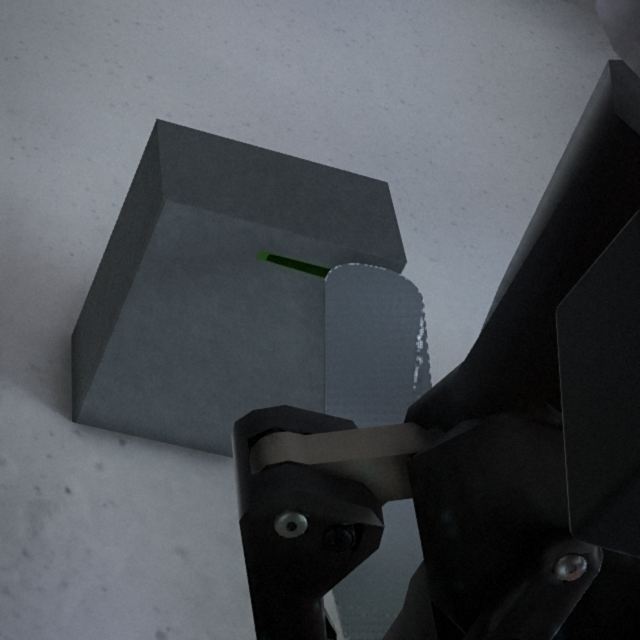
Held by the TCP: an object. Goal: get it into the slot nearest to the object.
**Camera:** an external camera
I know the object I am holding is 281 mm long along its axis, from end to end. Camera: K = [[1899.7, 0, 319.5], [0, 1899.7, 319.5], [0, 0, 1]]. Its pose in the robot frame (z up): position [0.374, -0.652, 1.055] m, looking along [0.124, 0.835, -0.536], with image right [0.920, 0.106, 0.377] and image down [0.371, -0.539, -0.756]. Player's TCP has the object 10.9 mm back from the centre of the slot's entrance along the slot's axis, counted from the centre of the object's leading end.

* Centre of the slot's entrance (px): (316, 270)
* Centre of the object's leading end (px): (373, 266)
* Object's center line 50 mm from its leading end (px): (379, 387)
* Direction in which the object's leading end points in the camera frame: [-0.01, -0.64, 0.77]
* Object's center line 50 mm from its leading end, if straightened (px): (398, 381)
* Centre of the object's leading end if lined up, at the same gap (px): (320, 293)
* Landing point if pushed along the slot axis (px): (368, 244)
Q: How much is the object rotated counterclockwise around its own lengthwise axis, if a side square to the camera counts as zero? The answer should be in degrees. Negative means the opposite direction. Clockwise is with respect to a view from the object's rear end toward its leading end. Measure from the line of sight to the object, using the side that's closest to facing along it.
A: -18
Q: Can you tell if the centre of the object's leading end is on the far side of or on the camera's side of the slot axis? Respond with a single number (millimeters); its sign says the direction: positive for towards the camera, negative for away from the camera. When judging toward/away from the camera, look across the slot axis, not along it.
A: 6
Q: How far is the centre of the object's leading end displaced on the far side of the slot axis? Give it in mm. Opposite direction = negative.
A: -6
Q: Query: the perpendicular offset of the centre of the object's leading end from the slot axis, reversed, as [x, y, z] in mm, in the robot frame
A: [-10.1, -2.4, -13.0]
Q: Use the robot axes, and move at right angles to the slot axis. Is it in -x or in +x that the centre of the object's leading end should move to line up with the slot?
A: -x
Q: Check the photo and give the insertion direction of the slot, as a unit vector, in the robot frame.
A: [-0.23, 0.97, 0.00]
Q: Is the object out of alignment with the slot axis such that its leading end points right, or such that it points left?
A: Right
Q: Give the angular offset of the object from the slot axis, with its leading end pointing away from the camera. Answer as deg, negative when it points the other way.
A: -1
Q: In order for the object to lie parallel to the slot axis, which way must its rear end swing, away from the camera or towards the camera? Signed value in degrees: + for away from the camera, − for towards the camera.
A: -1
